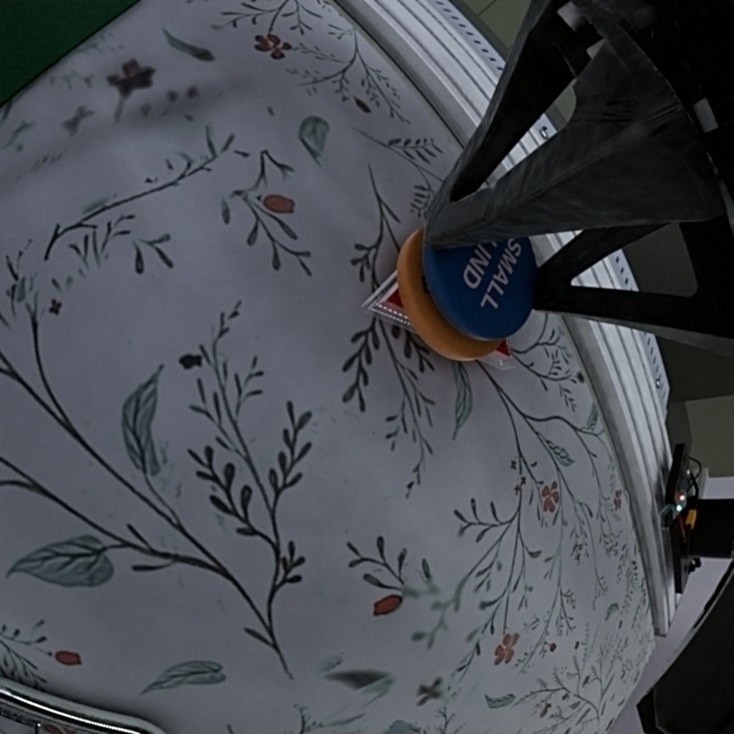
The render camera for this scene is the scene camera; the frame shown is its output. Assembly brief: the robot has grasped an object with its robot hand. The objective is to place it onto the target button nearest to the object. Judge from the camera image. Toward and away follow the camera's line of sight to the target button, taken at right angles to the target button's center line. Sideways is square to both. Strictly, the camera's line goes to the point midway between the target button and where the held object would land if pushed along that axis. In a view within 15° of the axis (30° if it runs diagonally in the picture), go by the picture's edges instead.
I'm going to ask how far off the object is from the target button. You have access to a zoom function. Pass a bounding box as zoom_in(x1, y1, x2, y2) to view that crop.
zoom_in(330, 160, 580, 410)
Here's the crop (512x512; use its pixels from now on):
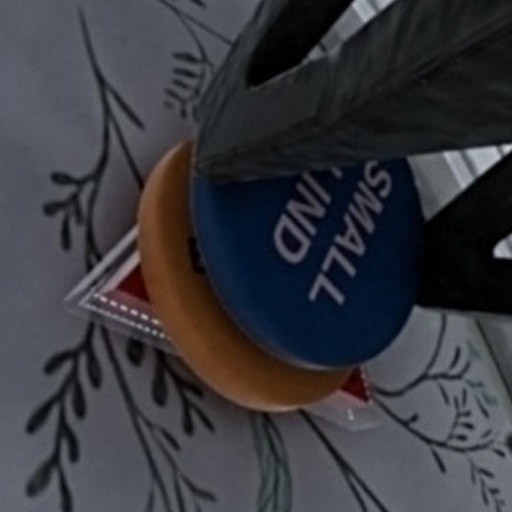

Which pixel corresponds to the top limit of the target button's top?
x=212, y=125

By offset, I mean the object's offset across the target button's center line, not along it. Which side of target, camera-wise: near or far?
Far.

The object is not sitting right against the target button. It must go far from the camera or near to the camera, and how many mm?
Near to the camera, by 3.5 mm.

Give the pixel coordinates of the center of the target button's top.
x=277, y=259

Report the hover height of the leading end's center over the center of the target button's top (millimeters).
7.2 mm

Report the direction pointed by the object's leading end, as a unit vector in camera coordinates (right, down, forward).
[-0.47, -0.05, 0.88]

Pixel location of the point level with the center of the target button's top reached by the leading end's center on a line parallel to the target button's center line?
x=278, y=231

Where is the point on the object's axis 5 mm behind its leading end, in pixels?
x=331, y=212

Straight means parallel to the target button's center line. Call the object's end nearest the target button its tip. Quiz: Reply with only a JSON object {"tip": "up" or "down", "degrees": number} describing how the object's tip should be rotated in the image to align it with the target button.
{"tip": "down", "degrees": 9}

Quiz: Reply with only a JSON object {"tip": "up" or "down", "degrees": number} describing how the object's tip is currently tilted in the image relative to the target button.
{"tip": "up", "degrees": 9}

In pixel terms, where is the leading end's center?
x=309, y=217

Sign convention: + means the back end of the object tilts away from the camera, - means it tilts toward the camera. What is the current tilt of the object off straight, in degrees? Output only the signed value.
-7

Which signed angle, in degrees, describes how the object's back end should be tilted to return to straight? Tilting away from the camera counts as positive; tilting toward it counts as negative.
+7°

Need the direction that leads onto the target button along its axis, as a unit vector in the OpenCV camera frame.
[-0.50, 0.14, 0.85]

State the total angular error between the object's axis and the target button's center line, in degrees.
11°
